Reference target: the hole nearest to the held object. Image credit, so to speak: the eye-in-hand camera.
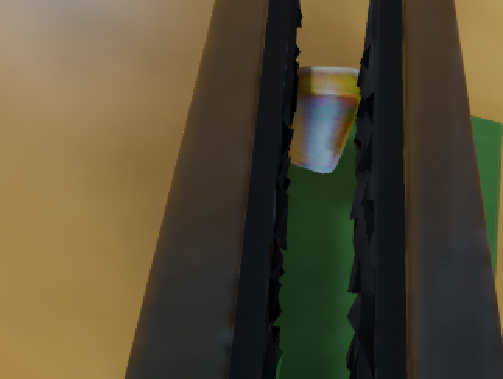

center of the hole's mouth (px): (245, 360)
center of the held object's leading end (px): (310, 162)
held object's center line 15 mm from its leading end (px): (332, 77)
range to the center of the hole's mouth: 16.9 cm
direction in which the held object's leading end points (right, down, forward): [-0.12, 0.68, 0.72]
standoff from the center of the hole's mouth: 30.2 mm
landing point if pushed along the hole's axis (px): (259, 297)
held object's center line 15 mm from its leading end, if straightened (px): (342, 79)
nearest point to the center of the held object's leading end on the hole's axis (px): (297, 229)
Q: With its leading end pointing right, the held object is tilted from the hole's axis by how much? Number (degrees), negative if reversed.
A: 3.7
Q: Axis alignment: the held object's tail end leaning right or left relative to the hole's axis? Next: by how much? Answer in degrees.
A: left, 3.7 degrees
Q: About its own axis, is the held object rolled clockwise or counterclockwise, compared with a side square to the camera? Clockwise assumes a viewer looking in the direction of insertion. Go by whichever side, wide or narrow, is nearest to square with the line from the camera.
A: counterclockwise
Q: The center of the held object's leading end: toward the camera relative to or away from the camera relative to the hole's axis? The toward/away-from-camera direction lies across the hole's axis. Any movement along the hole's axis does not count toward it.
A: away
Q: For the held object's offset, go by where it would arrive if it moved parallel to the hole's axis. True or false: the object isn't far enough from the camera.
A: False
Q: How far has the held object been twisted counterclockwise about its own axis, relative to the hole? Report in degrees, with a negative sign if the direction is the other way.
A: -1.1
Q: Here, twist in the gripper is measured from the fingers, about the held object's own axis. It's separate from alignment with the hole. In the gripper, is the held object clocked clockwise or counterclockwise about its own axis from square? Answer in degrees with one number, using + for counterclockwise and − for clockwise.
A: -6.0
